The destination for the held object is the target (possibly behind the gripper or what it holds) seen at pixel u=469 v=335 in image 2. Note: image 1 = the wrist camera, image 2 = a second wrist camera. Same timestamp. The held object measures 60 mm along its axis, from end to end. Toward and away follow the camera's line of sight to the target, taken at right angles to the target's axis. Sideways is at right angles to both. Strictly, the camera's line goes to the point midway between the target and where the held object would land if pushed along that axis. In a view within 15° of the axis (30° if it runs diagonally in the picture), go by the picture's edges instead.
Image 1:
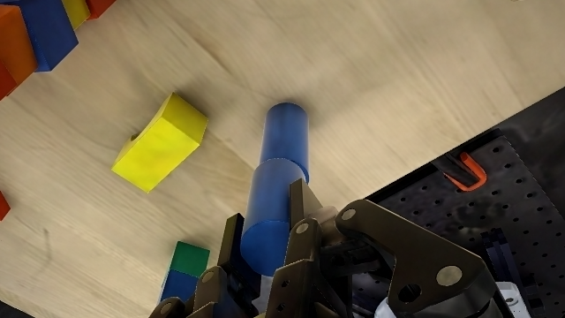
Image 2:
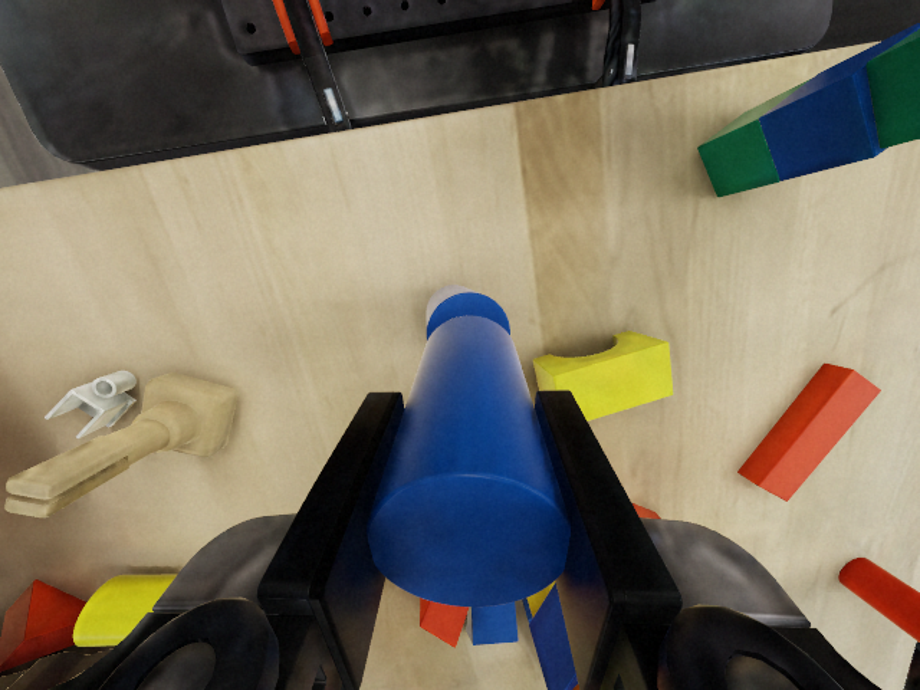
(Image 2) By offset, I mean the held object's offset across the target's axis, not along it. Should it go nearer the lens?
Yes

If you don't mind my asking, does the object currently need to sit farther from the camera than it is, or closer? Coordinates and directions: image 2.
closer

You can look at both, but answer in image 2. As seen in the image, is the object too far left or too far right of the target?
Too far left

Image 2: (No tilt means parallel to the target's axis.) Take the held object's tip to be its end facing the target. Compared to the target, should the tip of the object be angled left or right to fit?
Left.

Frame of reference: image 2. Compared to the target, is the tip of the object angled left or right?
Right.

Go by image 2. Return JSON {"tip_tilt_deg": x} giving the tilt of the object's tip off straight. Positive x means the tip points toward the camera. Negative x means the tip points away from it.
{"tip_tilt_deg": 6}
